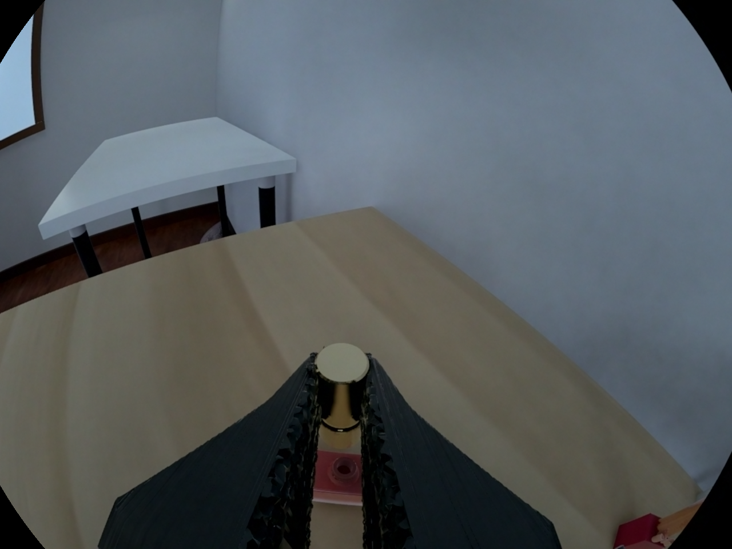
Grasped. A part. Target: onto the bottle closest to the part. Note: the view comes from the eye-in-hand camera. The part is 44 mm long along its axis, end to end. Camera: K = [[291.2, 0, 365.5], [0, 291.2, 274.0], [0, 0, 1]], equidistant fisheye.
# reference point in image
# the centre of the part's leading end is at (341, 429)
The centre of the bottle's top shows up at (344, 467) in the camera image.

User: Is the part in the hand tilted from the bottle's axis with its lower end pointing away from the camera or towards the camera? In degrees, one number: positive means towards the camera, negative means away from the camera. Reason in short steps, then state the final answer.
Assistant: Lower end at (341, 429)
30 mm back along its center line: (341, 388)
If it were straight, that would be at (347, 393)
The difference has a component of 4.1 px away from the camera
At about 2.75 px/mm, that's 4.1 / 2.75 = 1.5 mm
Its top leans asin(1.5 / 30) = 3° that way, so its lower end points towards the camera
Answer: 3

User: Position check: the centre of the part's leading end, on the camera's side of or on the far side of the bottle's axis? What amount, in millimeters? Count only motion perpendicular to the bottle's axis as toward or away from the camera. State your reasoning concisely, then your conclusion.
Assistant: Lower end at (341, 429), bottle at (344, 467)
Gap along the axis ≈ 20.0 mm
Pushed straight on, it lands at (338, 445)
Its miss has a component of 20.2 px away from the camera
Scale that way ≈ 2.05 px/mm
Offset = 20.2 / 2.05 = 9.9 mm
Answer: Far side, 9.9 mm

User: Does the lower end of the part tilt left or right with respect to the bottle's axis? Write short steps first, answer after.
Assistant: Lower end at (341, 429)
30 mm back along its center line: (341, 388)
If it were straight, that would be at (347, 393)
The difference has a component of 6.8 px left
At about 3.25 px/mm, that's 6.8 / 3.25 = 2.1 mm
Its top leans asin(2.1 / 30) = 4° that way, so its lower end points right
Answer: Right

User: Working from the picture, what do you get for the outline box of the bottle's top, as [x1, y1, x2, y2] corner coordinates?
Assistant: [332, 456, 356, 478]

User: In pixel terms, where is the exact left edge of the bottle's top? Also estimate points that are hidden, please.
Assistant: (332, 464)

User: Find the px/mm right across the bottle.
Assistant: 2.3

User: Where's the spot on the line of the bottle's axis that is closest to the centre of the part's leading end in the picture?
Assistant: (348, 454)
